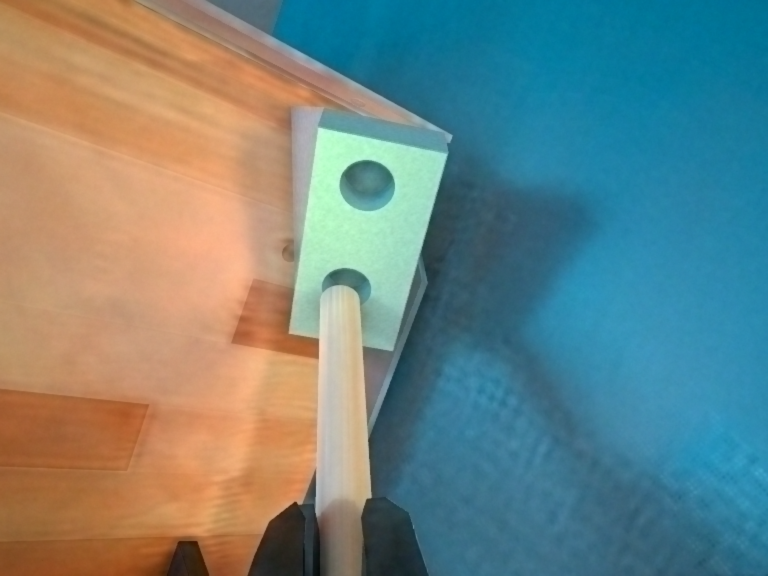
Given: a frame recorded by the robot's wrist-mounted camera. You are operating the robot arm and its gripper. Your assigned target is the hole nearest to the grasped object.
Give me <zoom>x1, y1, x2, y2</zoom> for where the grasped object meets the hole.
<zoom>260, 250, 430, 420</zoom>
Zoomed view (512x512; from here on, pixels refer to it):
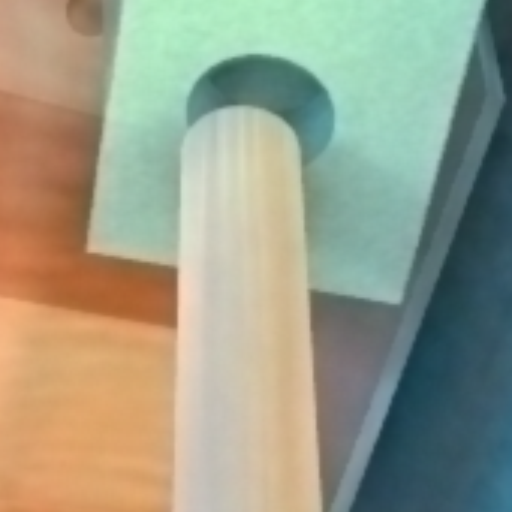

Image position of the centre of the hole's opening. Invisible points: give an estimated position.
(260, 117)

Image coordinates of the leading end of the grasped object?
(240, 150)

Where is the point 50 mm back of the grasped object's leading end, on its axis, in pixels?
(241, 453)

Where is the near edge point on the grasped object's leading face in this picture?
(247, 104)

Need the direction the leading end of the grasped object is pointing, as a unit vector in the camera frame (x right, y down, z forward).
[-0.06, -0.62, 0.78]

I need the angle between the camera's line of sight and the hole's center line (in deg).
35 deg

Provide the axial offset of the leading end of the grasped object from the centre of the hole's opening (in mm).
1.8 mm

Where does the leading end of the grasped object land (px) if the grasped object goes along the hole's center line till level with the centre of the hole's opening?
(241, 142)

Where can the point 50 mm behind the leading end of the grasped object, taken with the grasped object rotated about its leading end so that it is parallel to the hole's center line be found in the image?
(200, 429)

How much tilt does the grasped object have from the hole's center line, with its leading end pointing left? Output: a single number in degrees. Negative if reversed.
5

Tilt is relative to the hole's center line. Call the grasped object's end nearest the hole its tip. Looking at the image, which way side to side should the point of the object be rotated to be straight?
Right

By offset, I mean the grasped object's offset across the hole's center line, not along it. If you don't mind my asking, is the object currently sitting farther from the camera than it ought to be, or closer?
farther

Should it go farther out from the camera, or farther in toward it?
Farther in toward the camera, 4.3 mm.

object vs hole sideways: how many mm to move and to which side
1.9 mm, right

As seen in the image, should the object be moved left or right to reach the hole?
Right

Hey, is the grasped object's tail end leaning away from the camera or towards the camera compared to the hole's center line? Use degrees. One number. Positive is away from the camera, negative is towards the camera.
4

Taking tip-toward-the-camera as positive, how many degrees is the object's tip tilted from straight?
4 degrees
